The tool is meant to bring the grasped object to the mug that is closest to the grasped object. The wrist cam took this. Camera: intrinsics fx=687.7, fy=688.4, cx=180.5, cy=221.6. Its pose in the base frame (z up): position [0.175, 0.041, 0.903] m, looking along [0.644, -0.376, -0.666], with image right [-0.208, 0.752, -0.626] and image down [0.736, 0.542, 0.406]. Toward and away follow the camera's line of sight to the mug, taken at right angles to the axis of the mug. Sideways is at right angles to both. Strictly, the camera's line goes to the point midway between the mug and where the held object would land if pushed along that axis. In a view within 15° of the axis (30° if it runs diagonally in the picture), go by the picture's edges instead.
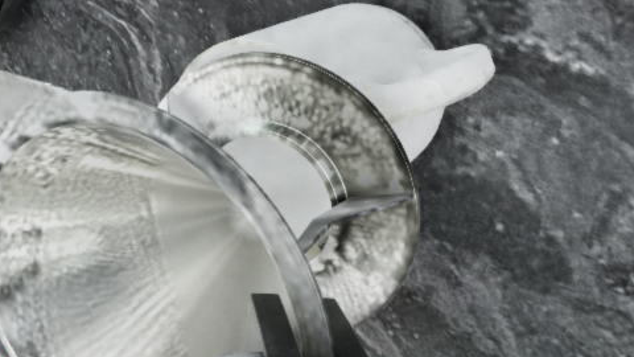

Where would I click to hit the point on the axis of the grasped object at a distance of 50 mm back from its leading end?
(189, 262)

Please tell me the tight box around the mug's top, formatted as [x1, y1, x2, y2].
[168, 41, 357, 253]

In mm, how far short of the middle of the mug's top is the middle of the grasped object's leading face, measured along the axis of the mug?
16.3 mm

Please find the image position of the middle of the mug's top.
(253, 153)

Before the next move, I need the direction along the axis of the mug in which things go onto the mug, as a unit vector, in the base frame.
[0.00, 0.00, -1.00]

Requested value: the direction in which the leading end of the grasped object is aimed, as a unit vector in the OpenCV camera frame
[0.52, -0.35, 0.78]

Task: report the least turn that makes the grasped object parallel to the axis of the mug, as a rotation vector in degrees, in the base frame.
[5, 8, 0]

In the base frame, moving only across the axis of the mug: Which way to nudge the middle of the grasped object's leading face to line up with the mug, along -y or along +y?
-y

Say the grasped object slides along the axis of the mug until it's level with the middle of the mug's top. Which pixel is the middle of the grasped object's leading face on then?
(291, 185)

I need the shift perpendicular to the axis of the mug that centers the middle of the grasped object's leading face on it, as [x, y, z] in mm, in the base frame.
[-2.9, -17.7, 0.0]

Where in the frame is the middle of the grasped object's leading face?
(266, 203)

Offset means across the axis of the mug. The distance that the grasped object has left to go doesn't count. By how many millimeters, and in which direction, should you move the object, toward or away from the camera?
6.2 mm away from the camera

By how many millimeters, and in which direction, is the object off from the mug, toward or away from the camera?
6.2 mm toward the camera

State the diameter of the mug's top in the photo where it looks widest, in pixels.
224 px

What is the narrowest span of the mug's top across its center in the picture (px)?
174 px

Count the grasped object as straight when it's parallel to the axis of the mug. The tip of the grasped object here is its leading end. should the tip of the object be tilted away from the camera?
no

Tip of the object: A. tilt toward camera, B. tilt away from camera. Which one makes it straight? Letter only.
A
